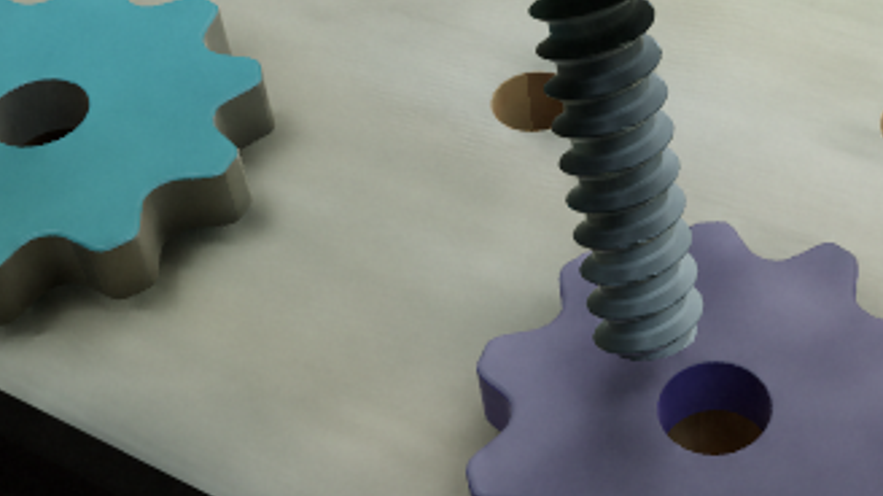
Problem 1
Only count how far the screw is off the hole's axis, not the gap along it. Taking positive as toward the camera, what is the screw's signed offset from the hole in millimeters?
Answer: -3 mm

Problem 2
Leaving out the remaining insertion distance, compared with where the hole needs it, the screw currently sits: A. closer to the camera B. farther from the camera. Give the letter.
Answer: B

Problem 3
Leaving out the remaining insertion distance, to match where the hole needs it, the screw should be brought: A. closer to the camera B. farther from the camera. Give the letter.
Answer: A

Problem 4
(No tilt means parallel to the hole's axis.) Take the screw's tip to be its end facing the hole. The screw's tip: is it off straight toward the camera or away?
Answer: Toward, by 20°.

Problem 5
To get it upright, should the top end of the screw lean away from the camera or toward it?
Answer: toward

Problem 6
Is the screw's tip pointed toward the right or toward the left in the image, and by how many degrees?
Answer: Toward the right, 7°

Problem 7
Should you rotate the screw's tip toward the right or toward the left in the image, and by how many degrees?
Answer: Toward the left, 7°

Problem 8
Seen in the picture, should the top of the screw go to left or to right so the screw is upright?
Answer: right

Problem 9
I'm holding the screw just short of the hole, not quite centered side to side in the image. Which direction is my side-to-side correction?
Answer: Rightward.

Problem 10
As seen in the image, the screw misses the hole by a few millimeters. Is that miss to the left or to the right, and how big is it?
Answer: To the left, 7 mm
